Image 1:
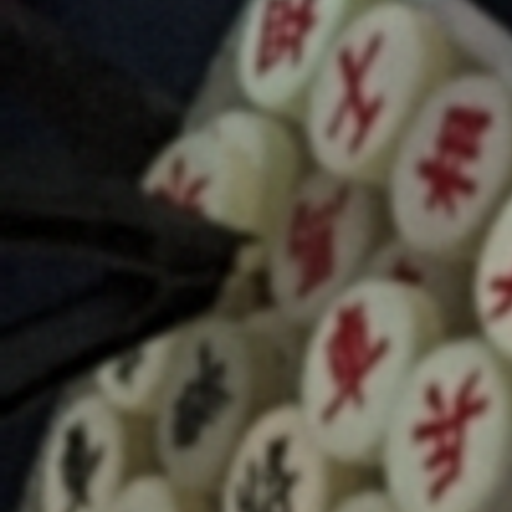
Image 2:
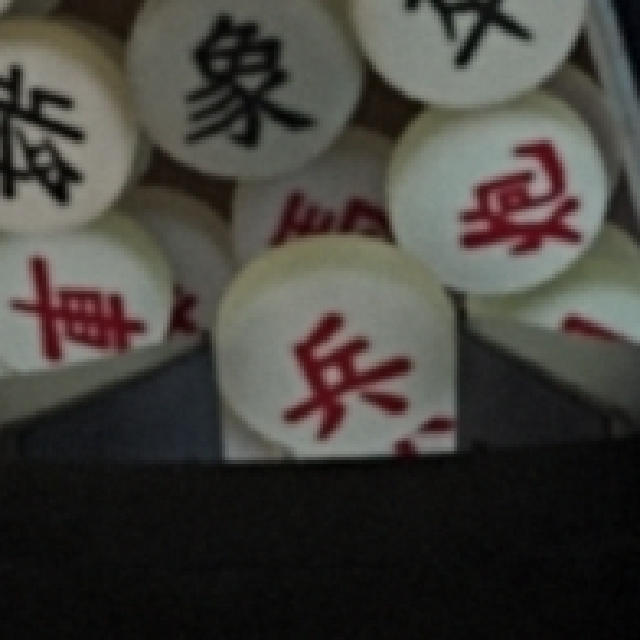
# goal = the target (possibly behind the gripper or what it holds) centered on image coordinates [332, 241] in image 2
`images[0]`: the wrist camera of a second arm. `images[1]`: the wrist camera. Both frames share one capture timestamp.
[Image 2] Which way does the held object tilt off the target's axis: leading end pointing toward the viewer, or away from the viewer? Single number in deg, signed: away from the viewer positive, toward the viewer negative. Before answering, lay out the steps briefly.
If it were straight, the held object would be seen about 38° from end-on
It's seen about 38° from end-on
Its rear end leans 38 - 38 = 0°
=> 0

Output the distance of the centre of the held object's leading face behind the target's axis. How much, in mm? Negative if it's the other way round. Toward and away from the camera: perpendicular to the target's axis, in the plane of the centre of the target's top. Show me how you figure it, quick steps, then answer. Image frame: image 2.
Image 2: leading end at [336, 322], target at [332, 241]
Image 1: leading end at [213, 229], target at [316, 242]
Let g be the gap along the axis, d the offset away from image 2's camera, and s the offset to the right in image 2
s ≈ 0.2 mm
In image 2 it looks 9.3 mm out along the axis: 0.55 g + 0.83 d = 9.3
In image 1 it looks 17.5 mm out along the axis: 0.79 g - 0.35 d + 0.5 s = 17.5
Solving: g = 20.9 mm, d = -2.6 mm
=> -2.6

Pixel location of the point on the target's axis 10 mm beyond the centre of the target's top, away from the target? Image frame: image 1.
[272, 230]

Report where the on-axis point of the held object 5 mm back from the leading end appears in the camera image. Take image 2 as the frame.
[336, 349]

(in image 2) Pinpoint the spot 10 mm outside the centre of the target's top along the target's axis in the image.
[333, 286]

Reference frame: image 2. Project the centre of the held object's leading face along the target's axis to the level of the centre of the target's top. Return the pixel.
[334, 224]

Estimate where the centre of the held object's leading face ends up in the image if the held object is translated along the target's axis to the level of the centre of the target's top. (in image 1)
[306, 253]
